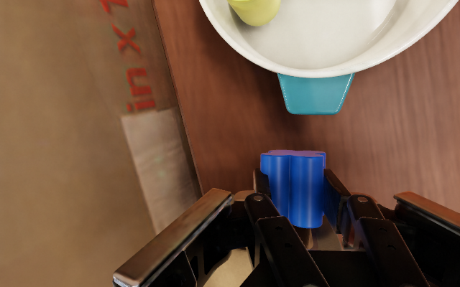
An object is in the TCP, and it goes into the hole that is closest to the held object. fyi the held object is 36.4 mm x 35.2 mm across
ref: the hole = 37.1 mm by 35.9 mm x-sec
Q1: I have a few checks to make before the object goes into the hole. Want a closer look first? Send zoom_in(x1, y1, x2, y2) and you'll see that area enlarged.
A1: zoom_in(190, 100, 370, 280)
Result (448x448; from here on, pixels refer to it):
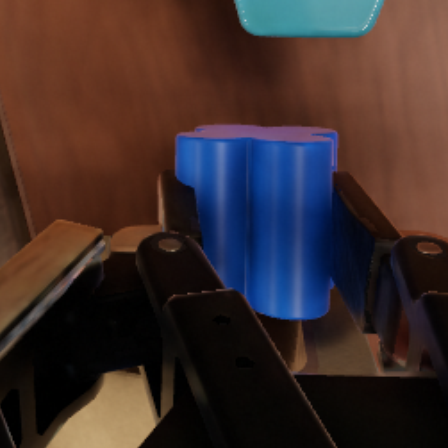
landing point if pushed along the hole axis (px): [252, 318]
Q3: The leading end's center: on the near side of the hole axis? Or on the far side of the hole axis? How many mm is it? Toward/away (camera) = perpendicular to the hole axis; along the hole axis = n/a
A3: 5.6 mm to the far side
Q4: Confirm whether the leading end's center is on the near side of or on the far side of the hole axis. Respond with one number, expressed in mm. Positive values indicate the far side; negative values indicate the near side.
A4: 5.6
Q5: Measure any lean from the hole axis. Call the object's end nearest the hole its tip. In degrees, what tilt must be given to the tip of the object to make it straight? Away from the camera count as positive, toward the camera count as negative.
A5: +8°
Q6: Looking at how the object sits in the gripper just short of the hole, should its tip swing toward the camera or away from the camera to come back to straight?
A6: Its tip should swing 8° away from the camera.
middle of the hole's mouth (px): [226, 325]
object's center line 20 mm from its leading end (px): [256, 211]
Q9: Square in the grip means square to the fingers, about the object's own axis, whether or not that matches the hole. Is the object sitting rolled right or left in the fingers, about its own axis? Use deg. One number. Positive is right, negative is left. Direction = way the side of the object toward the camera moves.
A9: -19
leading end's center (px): [255, 289]
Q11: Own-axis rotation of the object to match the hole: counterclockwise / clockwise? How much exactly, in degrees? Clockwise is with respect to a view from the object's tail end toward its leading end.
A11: 11 deg counterclockwise
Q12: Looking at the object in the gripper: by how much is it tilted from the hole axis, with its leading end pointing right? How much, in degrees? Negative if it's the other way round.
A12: 5
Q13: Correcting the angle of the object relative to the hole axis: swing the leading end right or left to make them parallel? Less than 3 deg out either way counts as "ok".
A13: left
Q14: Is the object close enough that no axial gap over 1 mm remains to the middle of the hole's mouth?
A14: no
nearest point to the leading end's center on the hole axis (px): [229, 296]
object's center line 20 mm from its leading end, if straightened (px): [264, 215]
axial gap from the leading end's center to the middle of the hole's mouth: 8.0 mm
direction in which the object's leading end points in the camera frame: [0.00, 1.00, 0.07]
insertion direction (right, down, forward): [-0.05, 0.97, 0.23]
